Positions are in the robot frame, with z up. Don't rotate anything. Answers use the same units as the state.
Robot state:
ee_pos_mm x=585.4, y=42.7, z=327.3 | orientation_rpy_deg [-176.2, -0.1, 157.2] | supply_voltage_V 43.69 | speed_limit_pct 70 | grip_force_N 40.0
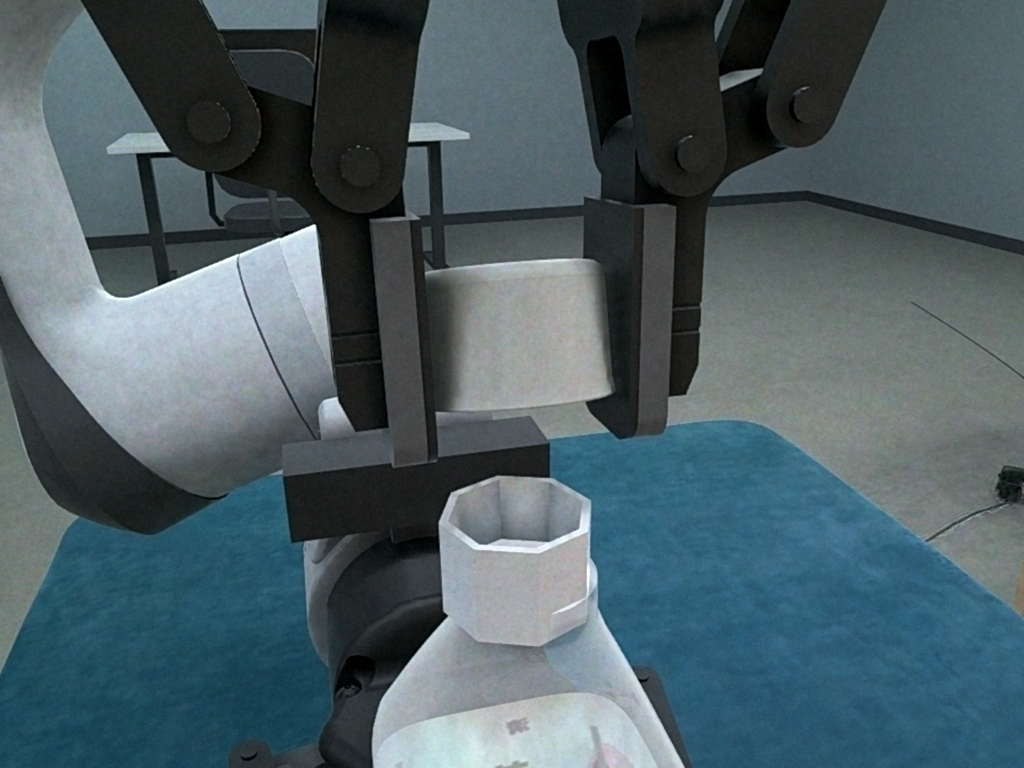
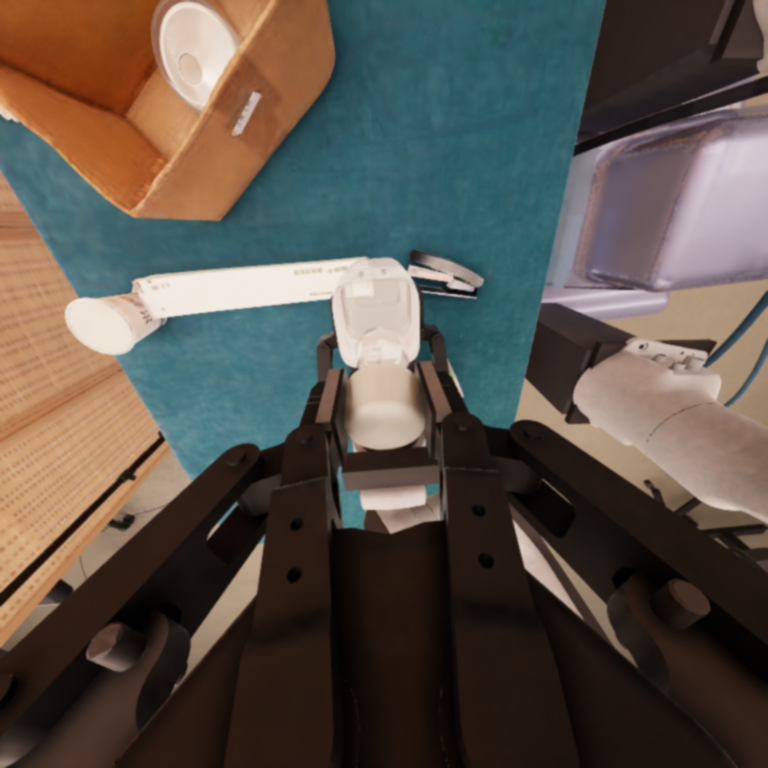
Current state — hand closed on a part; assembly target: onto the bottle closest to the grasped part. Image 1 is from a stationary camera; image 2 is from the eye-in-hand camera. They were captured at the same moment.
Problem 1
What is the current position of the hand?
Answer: x=585.4, y=42.7, z=327.3

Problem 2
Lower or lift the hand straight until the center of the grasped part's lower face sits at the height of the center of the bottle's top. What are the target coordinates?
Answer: x=585.4, y=42.7, z=308.0

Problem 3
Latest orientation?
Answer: [-176.2, -0.1, 157.2]

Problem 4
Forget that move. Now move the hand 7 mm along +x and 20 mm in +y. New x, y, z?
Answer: x=592.4, y=62.7, z=327.3
